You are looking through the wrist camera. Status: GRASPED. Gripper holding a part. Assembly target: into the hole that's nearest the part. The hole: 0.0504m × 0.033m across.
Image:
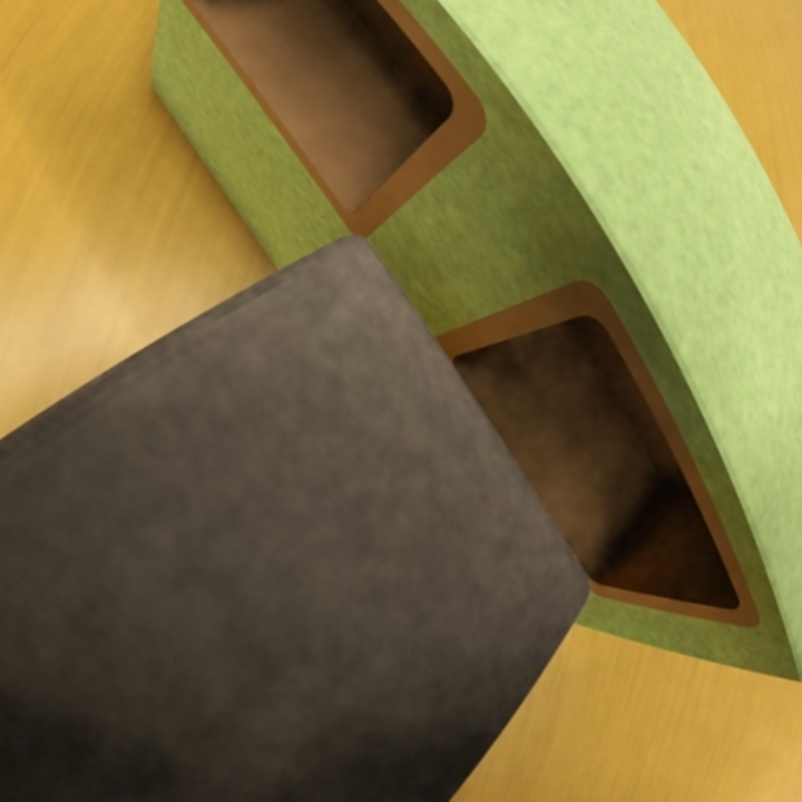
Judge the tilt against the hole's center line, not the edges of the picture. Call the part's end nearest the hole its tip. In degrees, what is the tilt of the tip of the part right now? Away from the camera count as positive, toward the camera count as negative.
+12°
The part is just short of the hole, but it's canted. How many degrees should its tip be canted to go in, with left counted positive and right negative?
-5°
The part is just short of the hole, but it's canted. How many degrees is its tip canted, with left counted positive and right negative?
+5°
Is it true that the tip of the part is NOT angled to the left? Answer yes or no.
no
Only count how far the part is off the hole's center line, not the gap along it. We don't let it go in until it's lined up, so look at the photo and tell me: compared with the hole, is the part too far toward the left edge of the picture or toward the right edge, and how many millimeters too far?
Toward the left edge, 21.5 mm
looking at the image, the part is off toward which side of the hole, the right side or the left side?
the left side
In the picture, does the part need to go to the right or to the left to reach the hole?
It needs to go to the right.
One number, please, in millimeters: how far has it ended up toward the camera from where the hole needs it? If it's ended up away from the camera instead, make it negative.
+5.5 mm
